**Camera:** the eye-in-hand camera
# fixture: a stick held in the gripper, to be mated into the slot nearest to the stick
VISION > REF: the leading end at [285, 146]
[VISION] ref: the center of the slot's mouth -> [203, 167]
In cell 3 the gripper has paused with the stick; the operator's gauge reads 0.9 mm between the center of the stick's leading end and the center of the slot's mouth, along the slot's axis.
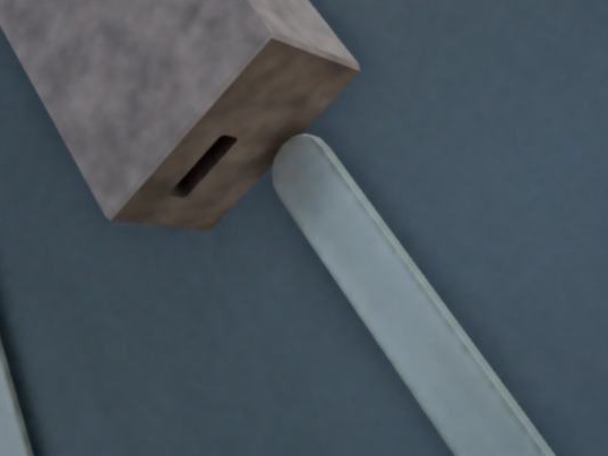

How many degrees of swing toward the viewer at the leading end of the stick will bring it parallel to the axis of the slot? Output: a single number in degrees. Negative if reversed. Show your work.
Leading end at [285, 146]
20 mm back along its center line: [416, 332]
If it were straight, that would be at [415, 332]
The difference has a component of 1.4 px away from the viewer
At about 3.81 px/mm, that's 1.4 / 3.81 = 0.4 mm
Its back end leans asin(0.4 / 20) = 1° that way, so its leading end points toward the viewer
So: -1
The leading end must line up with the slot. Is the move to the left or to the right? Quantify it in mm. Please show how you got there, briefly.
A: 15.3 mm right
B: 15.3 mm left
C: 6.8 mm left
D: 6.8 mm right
Leading end at [285, 146], slot at [203, 167]
Gap along the axis ≈ 0.9 mm
Pushed straight in, it lands at [279, 138]
Its miss has a component of 79.8 px to the right
Scale that way ≈ 11.8 px/mm
Offset = 79.8 / 11.8 = 6.8 mm
So: C
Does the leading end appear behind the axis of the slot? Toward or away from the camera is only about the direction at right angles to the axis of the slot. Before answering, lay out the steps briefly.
Leading end at [285, 146], slot at [203, 167]
Gap along the axis ≈ 0.9 mm
Pushed straight in, it lands at [279, 138]
Its miss has a component of 18.4 px away from the viewer
Scale that way ≈ 5.97 px/mm
Offset = 18.4 / 5.97 = 3.1 mm
So: Yes
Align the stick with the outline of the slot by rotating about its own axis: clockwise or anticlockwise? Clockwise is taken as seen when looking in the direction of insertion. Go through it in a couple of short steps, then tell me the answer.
Across its leading end, its midline runs from [267, 168] to [303, 123]
Matched to the slot, that would run from [264, 168] to [306, 123]
So it's rolled about 8° anticlockwise
So: Clockwise
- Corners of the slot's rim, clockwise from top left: [222, 134], [239, 138], [185, 198], [166, 195]
